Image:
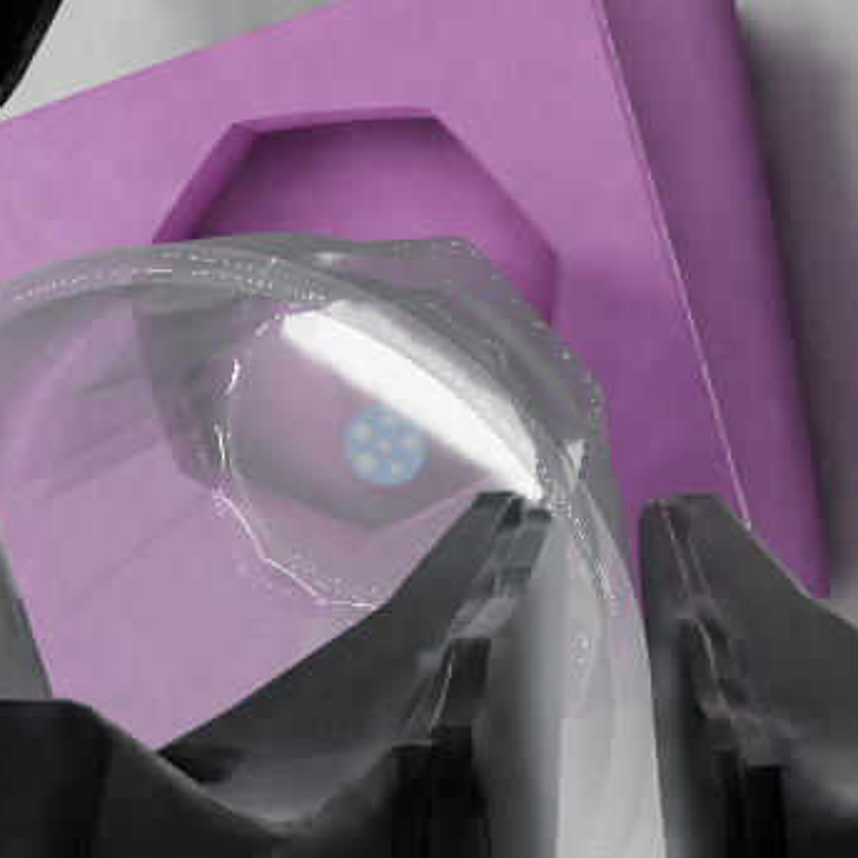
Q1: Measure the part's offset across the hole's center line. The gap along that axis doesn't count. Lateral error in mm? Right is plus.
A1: 8.7 mm
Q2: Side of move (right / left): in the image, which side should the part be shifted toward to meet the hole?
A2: Left
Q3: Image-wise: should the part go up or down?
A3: Up
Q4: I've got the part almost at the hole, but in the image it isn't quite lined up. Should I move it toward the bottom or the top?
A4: top
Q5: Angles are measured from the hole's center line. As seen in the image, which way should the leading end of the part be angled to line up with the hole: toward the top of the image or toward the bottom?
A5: bottom
